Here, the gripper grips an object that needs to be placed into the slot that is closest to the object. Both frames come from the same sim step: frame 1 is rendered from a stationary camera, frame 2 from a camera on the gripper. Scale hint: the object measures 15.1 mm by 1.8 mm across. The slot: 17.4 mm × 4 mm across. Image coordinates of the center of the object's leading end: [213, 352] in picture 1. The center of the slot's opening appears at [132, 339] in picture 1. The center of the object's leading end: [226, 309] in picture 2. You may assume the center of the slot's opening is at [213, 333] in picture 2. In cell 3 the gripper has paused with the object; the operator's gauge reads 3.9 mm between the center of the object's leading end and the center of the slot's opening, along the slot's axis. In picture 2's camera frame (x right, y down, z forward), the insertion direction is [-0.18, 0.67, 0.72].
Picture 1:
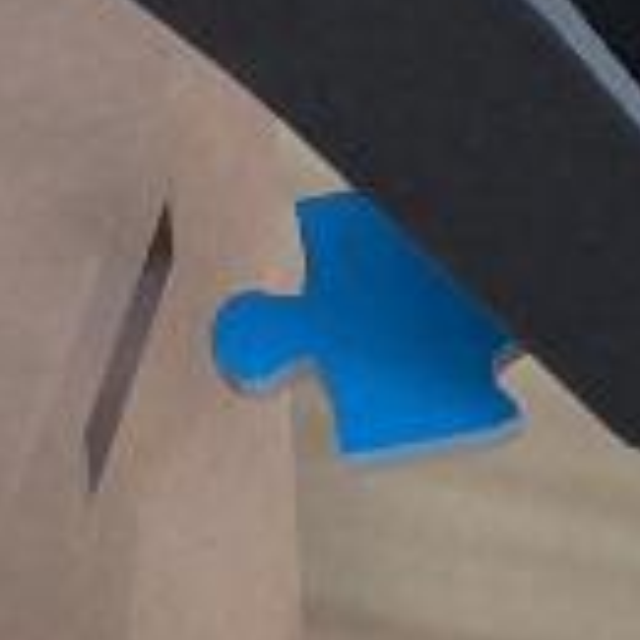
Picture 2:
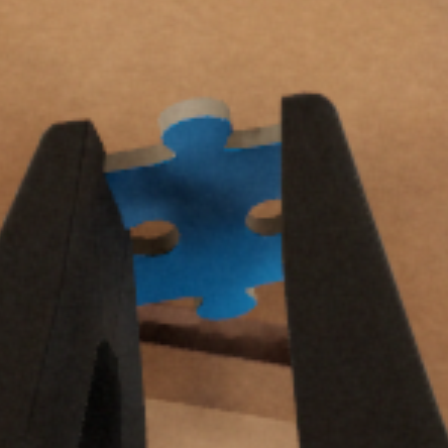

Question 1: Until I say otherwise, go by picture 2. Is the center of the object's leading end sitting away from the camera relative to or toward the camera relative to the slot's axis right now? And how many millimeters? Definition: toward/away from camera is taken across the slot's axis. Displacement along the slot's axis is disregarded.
away, 0.1 mm

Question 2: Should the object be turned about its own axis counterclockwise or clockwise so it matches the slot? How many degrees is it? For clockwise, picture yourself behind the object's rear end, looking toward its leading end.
clockwise, 12°

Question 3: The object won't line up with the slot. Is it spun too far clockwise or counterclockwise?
It's spun 12° too far counterclockwise.

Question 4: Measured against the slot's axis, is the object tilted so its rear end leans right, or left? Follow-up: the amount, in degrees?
left, 14°

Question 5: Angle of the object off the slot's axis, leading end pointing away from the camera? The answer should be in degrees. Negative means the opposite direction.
10

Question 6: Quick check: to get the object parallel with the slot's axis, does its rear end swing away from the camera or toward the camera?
away

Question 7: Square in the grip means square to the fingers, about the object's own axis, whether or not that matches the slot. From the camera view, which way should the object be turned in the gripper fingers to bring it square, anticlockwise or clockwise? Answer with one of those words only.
clockwise

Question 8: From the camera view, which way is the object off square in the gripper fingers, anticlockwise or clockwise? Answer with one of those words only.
anticlockwise
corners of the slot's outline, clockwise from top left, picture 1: [168, 193], [173, 257], [92, 501], [84, 433]
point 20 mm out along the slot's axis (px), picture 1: [561, 378]
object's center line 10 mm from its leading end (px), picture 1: [425, 313]
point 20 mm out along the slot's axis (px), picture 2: [264, 197]
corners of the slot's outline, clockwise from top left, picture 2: [119, 298], [309, 330], [309, 369], [114, 337]
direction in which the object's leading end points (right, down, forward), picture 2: [0.10, 0.61, 0.79]
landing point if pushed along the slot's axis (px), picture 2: [217, 334]
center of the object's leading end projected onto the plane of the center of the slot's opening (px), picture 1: [130, 345]
